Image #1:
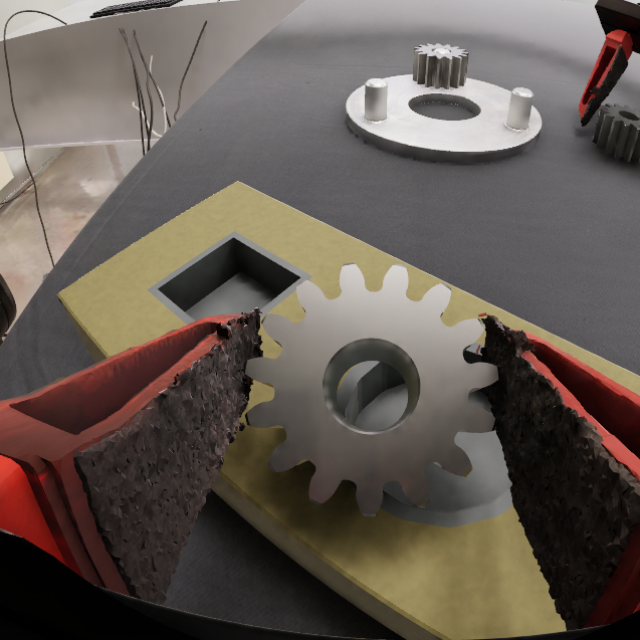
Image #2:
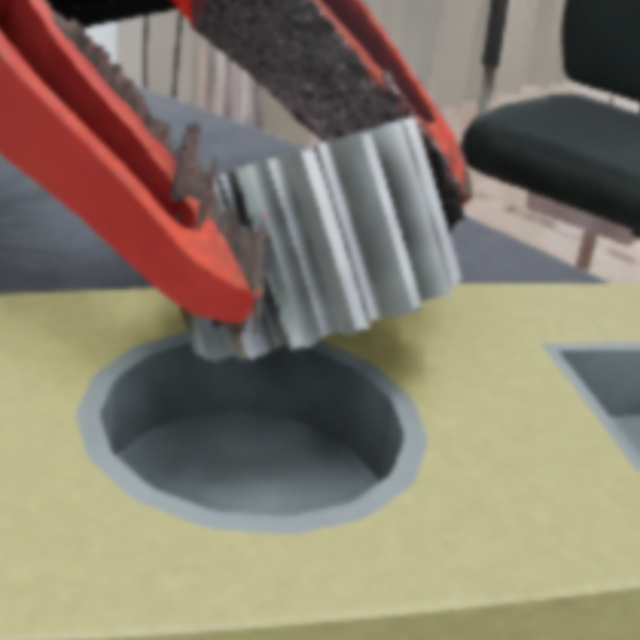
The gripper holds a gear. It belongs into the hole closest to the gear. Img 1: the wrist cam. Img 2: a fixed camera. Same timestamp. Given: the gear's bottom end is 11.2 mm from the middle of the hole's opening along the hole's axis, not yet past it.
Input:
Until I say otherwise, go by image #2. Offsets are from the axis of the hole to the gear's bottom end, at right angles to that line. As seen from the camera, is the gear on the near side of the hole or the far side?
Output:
far
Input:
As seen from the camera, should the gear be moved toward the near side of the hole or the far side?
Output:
near
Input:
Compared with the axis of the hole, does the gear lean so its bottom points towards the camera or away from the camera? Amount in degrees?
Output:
19° towards
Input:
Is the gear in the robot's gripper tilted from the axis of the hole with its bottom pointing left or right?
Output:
Right
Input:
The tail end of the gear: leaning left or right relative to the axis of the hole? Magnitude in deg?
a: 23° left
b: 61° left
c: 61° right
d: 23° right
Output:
a
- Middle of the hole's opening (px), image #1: (442, 420)
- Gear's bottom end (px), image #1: (372, 395)
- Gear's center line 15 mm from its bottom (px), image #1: (371, 390)
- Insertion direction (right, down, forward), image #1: [-0.04, 0.77, 0.64]
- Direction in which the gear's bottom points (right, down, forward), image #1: [-0.04, 0.35, 0.94]
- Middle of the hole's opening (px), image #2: (253, 416)
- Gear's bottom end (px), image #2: (328, 315)
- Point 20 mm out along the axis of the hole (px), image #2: (264, 296)
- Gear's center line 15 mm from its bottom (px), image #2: (299, 220)
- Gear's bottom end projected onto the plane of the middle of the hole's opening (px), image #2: (319, 376)
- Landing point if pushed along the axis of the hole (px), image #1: (372, 422)
